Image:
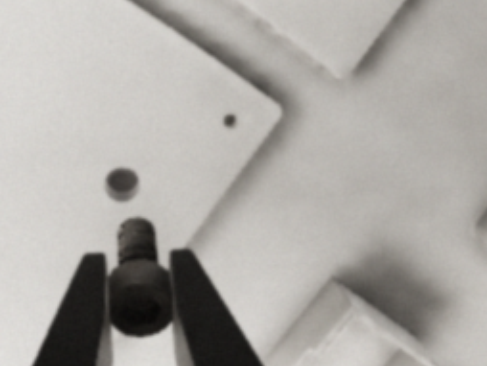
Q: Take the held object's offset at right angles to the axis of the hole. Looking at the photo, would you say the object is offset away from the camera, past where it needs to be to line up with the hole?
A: Yes
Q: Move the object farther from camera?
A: No
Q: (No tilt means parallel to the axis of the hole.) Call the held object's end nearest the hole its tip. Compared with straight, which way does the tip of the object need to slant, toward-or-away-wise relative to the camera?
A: Away from the camera
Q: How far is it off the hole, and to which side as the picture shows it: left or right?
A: 3 mm to the right
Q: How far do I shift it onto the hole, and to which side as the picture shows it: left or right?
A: 3 mm to the left
